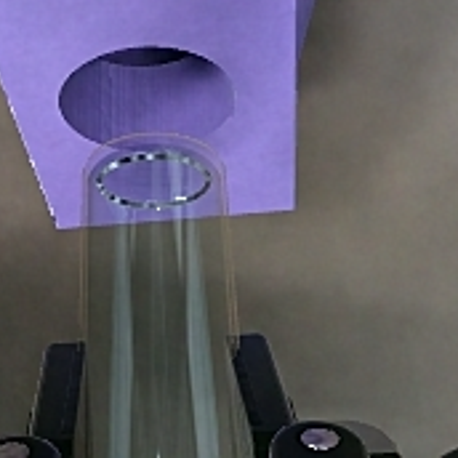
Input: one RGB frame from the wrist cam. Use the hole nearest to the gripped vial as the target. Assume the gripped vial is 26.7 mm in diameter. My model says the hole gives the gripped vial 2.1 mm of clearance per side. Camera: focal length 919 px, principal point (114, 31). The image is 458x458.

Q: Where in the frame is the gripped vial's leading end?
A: (153, 162)

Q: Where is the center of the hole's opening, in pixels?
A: (146, 102)

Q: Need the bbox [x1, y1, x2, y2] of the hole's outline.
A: [58, 46, 235, 151]

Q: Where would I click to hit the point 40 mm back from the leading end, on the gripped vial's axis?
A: (159, 382)

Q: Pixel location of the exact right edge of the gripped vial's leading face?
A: (221, 161)

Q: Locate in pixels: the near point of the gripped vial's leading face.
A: (151, 128)

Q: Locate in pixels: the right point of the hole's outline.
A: (235, 98)

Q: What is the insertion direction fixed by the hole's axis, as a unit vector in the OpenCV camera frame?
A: [-0.01, -0.76, 0.65]

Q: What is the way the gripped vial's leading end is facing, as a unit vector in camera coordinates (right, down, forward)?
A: [0.00, -0.81, 0.58]

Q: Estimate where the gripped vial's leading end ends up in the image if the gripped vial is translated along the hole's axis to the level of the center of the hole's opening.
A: (153, 157)

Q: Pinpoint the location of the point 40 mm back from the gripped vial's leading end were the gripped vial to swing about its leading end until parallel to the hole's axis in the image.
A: (163, 376)

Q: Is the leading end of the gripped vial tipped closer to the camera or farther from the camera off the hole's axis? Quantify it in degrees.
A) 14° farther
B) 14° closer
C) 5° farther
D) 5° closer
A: D

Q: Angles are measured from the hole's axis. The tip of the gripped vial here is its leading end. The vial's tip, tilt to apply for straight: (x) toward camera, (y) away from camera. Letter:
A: y

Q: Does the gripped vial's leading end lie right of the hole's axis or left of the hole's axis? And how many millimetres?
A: Right, 0.7 mm

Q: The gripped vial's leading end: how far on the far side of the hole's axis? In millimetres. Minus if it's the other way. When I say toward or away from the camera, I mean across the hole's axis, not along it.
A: 17.6

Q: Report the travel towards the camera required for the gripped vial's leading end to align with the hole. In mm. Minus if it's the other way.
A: 17.6

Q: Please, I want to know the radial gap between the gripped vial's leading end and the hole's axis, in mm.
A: 17.7 mm
